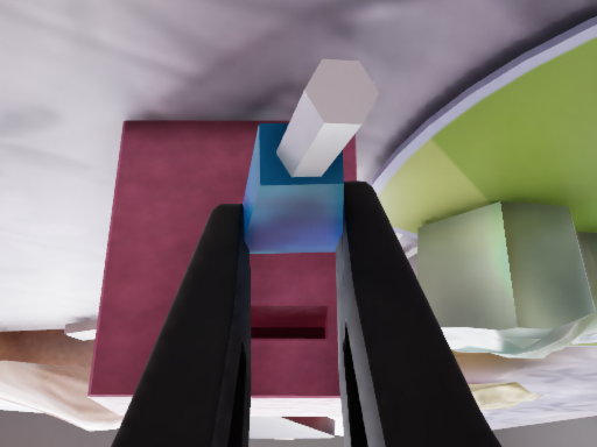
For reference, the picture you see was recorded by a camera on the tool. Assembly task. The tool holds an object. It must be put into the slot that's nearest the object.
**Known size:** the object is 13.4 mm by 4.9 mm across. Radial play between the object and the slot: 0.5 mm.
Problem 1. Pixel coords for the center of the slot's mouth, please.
[286, 321]
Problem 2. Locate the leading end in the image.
[290, 235]
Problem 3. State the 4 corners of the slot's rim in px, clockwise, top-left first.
[245, 305], [327, 305], [327, 338], [243, 338]
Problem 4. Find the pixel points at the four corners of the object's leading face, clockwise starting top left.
[240, 218], [340, 217], [341, 253], [240, 254]
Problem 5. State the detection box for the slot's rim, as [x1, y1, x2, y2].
[243, 305, 327, 338]
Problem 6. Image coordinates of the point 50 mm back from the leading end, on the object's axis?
[317, 107]
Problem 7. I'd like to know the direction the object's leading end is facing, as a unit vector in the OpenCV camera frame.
[-0.04, 0.17, 0.98]
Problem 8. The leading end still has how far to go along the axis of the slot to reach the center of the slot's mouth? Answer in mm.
30.5 mm
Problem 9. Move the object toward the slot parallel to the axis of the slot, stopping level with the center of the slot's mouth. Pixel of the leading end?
[293, 303]
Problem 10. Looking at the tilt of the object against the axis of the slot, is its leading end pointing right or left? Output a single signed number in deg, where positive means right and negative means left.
-2.0
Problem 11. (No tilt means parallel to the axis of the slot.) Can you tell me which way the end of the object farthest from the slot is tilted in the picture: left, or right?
Right
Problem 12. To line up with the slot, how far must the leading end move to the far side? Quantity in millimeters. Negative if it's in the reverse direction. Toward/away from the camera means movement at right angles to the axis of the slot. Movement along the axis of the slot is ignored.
-3.2
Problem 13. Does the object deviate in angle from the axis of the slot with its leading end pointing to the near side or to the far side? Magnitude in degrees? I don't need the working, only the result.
Far side, 14.1 degrees
